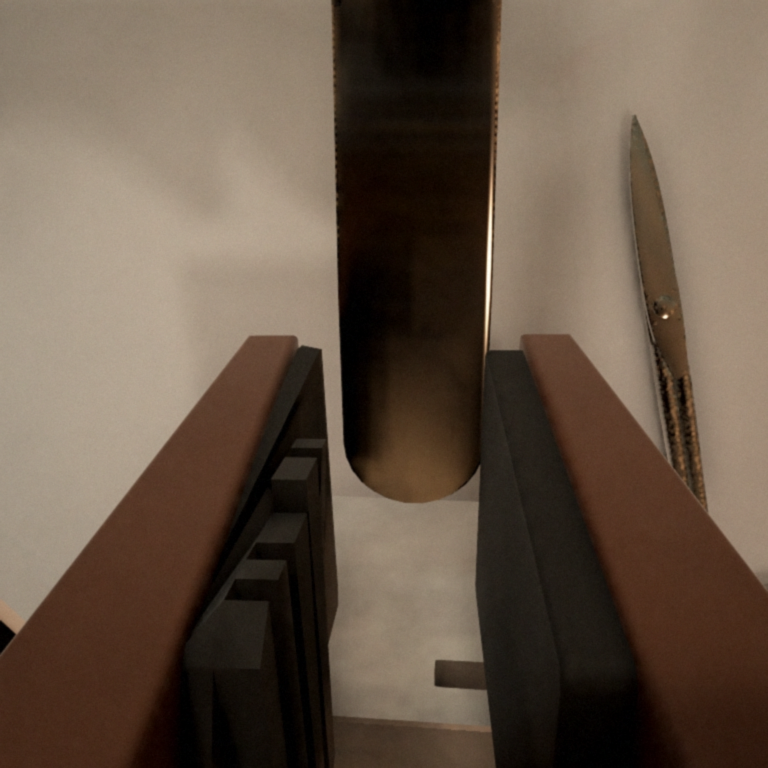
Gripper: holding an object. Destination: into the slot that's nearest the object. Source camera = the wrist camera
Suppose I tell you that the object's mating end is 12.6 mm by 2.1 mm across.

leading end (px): (413, 496)
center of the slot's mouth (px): (505, 677)
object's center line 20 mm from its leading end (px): (414, 290)
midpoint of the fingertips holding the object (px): (408, 476)
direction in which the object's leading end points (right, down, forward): [0.01, 0.90, 0.43]
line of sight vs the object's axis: 56°
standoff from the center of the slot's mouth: 18.7 mm
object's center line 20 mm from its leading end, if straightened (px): (414, 289)
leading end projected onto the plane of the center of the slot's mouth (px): (413, 650)
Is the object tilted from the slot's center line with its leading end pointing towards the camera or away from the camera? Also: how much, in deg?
1° away
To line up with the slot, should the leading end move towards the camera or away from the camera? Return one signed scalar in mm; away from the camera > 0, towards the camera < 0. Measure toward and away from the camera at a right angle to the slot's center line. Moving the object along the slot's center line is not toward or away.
-2.7
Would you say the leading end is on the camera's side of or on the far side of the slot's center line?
far side
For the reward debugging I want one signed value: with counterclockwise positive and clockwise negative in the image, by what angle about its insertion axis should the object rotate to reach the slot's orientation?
-2°
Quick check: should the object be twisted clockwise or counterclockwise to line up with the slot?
clockwise
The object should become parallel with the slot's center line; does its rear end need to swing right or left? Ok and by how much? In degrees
0°
